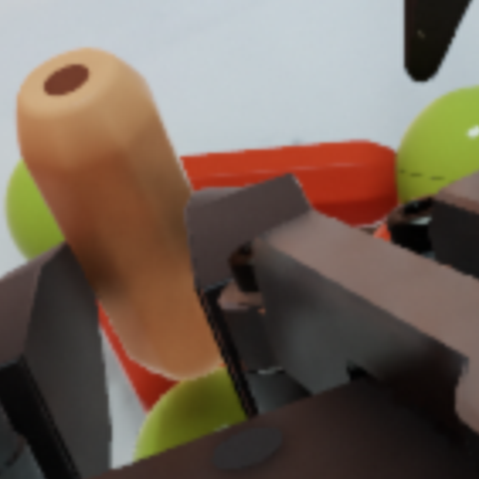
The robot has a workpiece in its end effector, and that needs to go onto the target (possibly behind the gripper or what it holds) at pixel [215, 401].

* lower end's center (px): [194, 348]
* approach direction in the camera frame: [0.20, 0.72, 0.66]
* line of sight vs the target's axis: 43°
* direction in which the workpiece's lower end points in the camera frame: [0.29, 0.67, 0.68]
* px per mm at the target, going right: 6.5
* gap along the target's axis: 9.8 mm
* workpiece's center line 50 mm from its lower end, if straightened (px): [103, 64]
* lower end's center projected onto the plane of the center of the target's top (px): [208, 391]
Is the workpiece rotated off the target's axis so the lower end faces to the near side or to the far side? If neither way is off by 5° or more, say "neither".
neither
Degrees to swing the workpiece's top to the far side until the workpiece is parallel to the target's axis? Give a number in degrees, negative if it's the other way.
1
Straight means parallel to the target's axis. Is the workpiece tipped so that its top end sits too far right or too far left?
left
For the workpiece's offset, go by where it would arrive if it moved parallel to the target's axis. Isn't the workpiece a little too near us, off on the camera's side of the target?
No
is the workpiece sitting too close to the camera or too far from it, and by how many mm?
too far from the camera, 2.6 mm
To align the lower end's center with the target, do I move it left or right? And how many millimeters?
right, 0.6 mm
